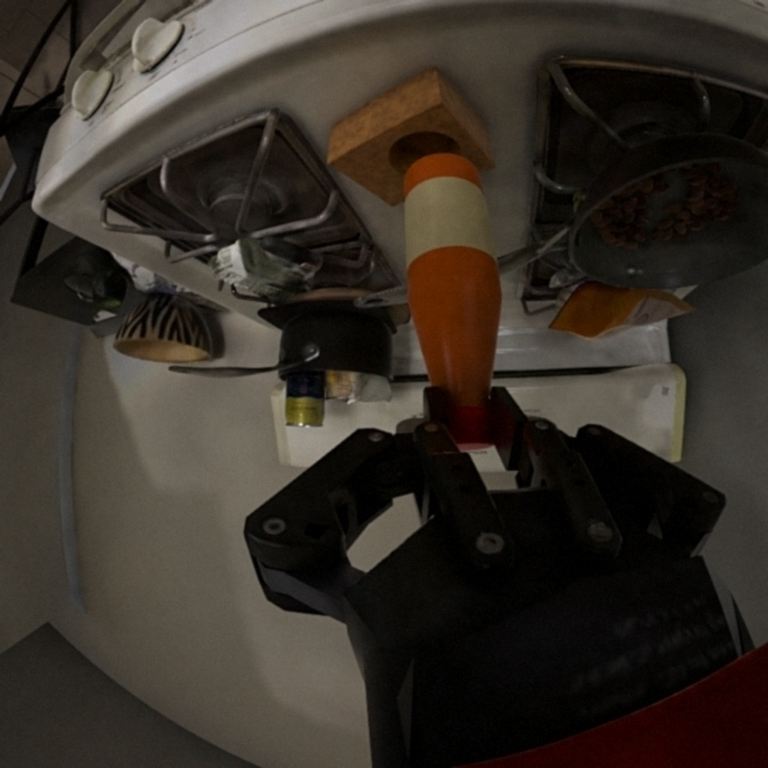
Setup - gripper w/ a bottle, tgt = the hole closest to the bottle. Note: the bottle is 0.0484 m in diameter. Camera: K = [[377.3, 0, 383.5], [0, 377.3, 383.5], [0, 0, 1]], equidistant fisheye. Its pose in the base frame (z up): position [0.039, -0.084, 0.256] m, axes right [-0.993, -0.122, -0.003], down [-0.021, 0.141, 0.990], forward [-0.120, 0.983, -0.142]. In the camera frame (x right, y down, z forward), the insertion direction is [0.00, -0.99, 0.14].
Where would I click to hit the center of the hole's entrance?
[425, 157]
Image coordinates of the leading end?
[441, 179]
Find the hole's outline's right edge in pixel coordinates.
[463, 155]
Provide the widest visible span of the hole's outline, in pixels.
75
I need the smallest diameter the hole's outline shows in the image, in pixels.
48
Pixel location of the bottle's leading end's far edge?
[443, 203]
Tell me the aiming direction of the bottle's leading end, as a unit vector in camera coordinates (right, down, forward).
[0.01, -0.95, 0.30]
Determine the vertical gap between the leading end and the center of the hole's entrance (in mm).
21.2
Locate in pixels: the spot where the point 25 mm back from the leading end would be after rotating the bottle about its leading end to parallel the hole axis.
[444, 210]
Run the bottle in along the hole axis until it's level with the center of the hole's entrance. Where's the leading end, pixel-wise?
[439, 155]
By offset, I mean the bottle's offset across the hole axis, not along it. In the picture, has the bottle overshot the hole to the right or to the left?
It has overshot to the right.
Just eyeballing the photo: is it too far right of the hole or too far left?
It's too far right.
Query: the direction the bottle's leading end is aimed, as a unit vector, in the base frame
[-0.02, 0.16, -0.99]
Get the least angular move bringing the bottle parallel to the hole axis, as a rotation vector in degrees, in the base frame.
[-9, -1, 0]
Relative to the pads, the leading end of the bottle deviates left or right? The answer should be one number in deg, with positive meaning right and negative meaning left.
0
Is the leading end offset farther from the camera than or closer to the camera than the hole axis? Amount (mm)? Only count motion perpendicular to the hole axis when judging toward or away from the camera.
0.8 mm closer
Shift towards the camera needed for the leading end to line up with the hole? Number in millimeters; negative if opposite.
-0.8
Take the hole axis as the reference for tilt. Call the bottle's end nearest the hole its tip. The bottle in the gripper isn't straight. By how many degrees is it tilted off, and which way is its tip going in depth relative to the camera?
9°, tip away from the camera
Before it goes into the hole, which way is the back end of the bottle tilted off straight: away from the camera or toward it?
The back end is tilted 9° toward the camera.
